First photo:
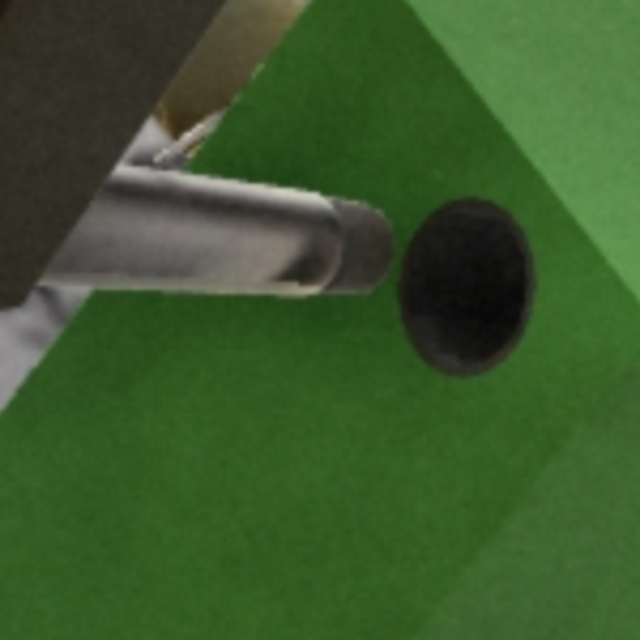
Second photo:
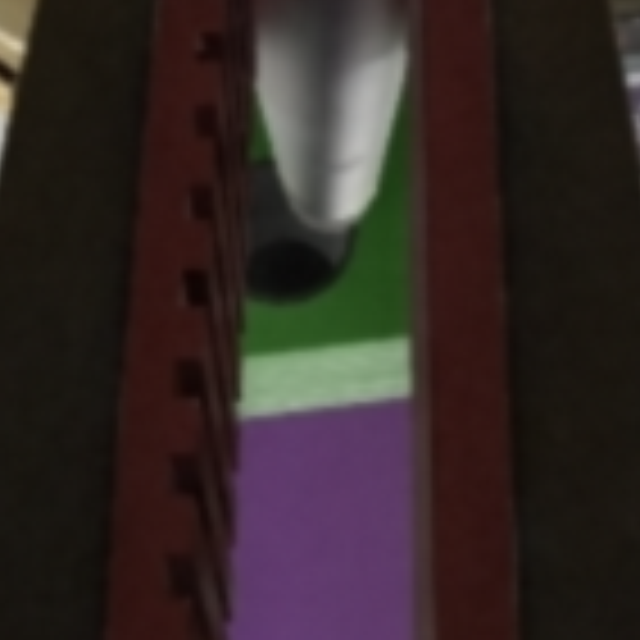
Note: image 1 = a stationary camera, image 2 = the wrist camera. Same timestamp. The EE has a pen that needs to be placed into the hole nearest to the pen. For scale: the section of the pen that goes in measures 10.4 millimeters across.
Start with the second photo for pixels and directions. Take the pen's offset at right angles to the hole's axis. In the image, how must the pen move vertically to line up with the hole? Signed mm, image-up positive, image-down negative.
-2 mm
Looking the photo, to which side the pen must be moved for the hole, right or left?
Left
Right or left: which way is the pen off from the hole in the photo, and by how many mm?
Right, 5 mm
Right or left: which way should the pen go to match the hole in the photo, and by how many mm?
Left, 5 mm
